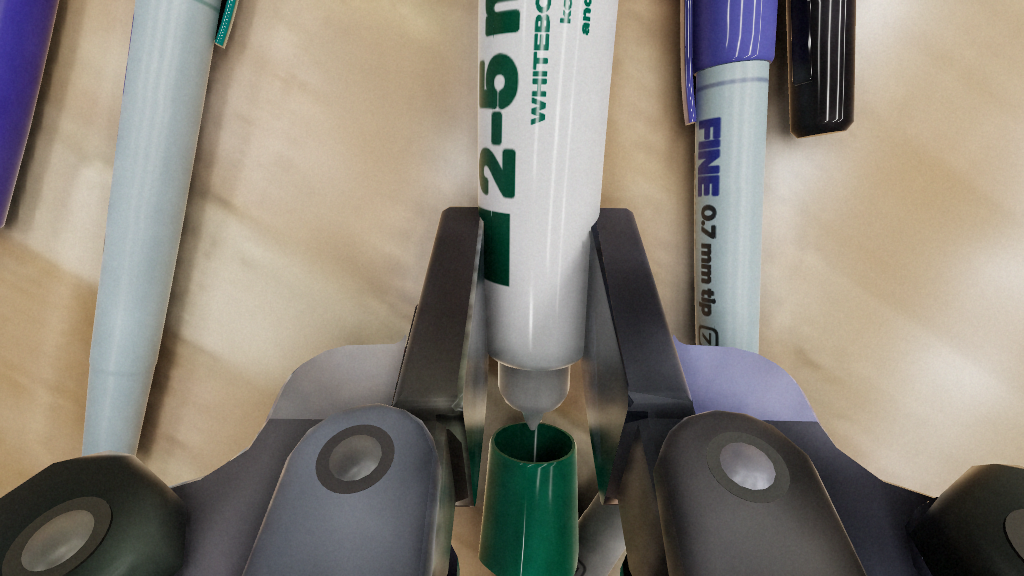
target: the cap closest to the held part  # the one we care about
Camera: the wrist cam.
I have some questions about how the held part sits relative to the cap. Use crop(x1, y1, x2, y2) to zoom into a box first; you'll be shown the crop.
crop(310, 156, 730, 576)
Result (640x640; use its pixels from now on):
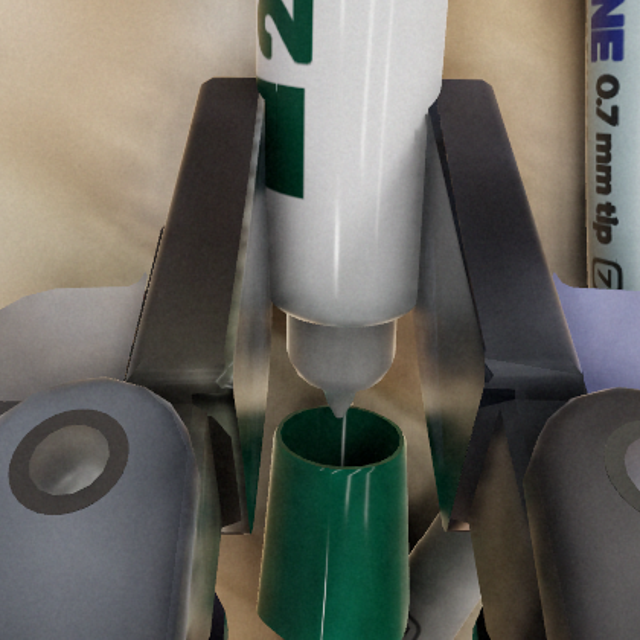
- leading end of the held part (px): (338, 414)
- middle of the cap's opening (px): (340, 434)
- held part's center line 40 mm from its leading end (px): (355, 58)
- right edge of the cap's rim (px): (400, 439)
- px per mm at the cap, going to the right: 8.5
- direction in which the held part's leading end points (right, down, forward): [-0.03, 0.94, 0.33]
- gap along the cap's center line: 3.7 mm
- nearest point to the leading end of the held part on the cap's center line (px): (341, 405)
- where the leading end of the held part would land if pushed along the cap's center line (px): (337, 444)
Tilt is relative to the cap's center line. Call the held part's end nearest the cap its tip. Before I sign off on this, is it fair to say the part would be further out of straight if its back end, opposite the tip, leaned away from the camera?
No
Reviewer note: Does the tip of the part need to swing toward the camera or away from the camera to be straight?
The tip needs to swing 8° toward the camera.
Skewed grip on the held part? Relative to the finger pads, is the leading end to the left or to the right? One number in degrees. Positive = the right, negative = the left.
-1
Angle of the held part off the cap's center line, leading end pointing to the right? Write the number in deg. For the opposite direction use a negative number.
0
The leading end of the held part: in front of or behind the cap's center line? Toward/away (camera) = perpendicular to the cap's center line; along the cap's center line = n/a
in front
